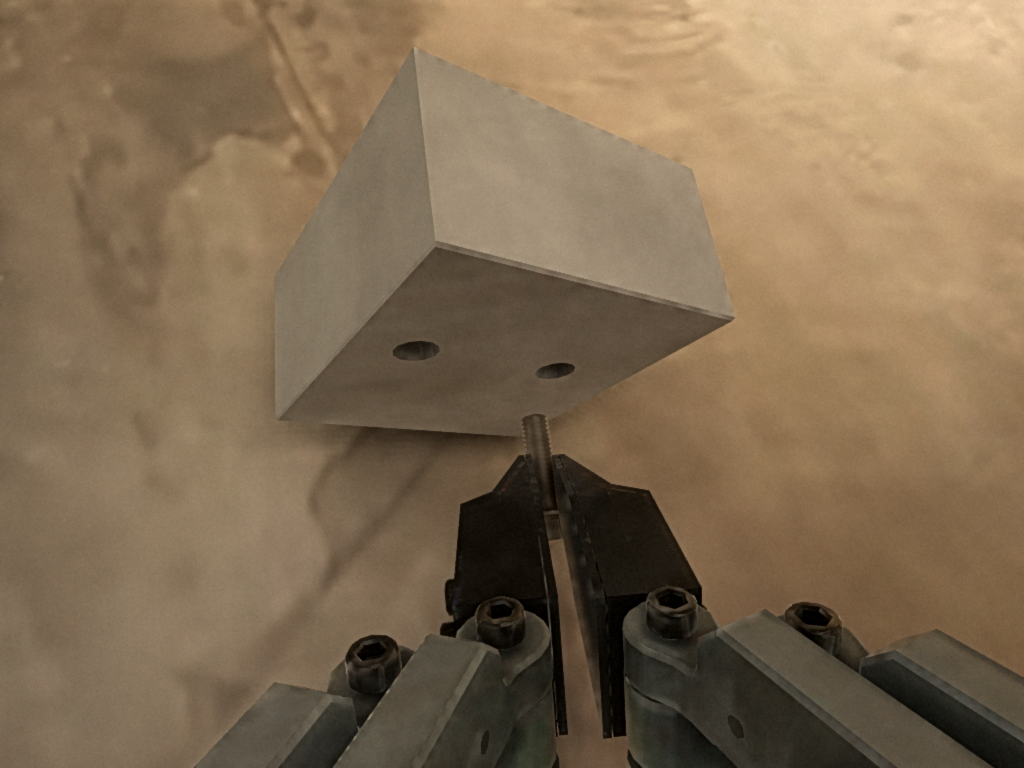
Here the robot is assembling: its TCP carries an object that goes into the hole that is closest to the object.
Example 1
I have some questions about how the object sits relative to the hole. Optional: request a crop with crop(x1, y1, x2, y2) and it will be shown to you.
crop(410, 330, 660, 580)
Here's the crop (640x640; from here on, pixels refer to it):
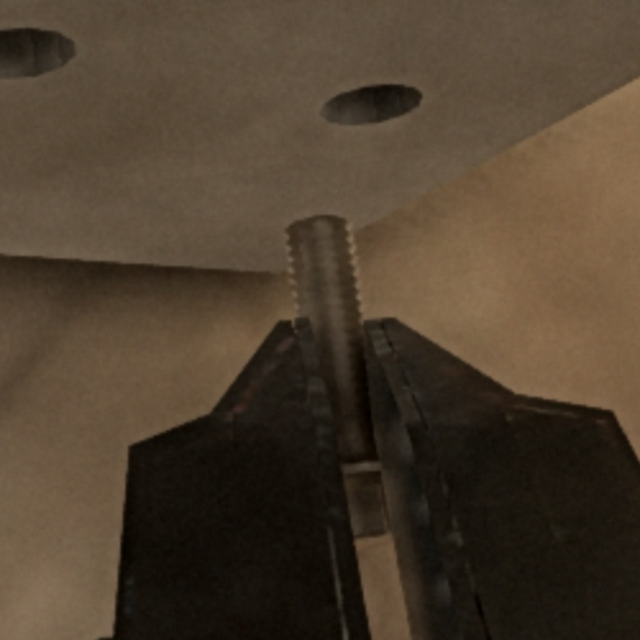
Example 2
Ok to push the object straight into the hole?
No. Move the object 6.3 mm right and 3.1 mm to the far side. Then guide it straight in.
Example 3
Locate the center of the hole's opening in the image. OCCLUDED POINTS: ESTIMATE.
[371, 105]
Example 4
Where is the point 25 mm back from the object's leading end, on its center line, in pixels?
[360, 525]
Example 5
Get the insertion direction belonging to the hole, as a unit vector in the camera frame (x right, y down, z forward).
[-0.14, -0.92, 0.36]
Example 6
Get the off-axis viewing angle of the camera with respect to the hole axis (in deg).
68.5°
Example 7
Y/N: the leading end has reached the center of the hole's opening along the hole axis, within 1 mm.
No
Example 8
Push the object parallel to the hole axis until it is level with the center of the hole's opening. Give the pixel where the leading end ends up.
[297, 104]
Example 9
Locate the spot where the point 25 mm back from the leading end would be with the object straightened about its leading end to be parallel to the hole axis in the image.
[364, 524]
